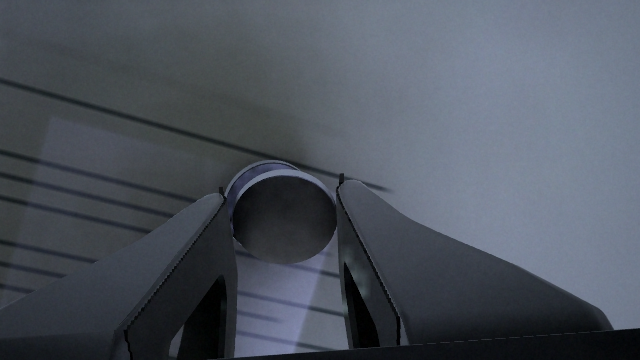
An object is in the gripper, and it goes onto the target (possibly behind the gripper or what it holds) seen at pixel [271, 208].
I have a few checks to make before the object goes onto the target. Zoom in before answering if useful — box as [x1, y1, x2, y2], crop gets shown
[190, 90, 380, 280]
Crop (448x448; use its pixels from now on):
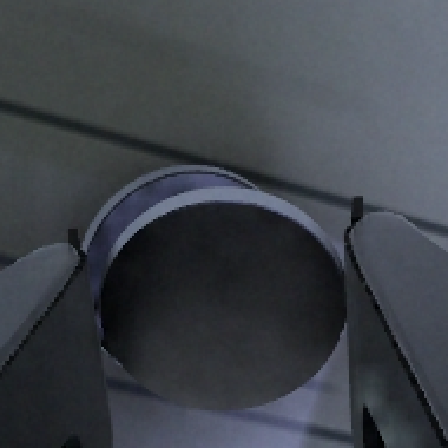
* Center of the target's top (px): (191, 279)
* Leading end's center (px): (223, 289)
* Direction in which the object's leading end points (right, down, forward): [-0.06, -0.47, 0.88]
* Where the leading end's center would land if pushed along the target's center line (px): (191, 253)
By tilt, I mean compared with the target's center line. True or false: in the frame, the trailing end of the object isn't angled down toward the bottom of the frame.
False
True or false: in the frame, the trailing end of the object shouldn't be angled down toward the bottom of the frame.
True
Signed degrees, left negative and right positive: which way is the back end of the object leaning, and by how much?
-12°
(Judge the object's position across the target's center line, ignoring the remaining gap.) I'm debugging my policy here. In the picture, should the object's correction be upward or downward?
Downward
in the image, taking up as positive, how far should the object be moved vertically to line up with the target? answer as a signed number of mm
-2.4 mm
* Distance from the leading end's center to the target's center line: 2.4 mm
